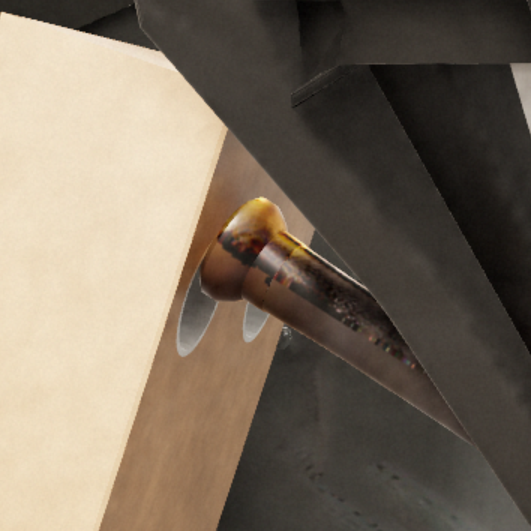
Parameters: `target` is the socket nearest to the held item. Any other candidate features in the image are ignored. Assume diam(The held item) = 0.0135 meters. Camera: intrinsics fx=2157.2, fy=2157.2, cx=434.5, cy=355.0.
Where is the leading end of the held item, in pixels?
[225, 239]

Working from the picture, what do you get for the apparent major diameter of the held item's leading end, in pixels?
113 px

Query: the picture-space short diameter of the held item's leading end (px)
34 px

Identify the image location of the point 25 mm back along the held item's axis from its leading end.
[396, 350]

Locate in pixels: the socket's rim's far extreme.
[218, 298]

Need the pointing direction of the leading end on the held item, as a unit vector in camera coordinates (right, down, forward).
[-0.82, -0.53, 0.19]

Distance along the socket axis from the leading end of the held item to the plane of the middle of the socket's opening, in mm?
1.5 mm

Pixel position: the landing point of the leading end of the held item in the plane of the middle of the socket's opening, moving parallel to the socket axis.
[213, 235]

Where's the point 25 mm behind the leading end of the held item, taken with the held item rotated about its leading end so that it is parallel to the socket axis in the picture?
[419, 308]

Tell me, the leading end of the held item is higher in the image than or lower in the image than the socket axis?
Higher

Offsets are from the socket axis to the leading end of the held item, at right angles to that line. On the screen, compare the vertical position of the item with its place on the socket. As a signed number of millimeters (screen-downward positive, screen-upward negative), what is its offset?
-7.1 mm

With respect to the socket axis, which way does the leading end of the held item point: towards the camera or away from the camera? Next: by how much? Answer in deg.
Away, 3°

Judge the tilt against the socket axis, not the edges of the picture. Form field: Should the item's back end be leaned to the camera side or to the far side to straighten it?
The back end should be leaned 3° to the far side.

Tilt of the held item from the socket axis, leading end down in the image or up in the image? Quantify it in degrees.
Up, 13°

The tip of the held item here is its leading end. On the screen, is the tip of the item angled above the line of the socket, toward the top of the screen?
Yes

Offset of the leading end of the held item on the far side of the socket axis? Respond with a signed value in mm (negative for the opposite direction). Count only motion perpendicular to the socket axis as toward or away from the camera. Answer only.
-5.0

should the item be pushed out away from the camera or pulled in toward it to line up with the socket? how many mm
pushed out away from the camera, 5.0 mm
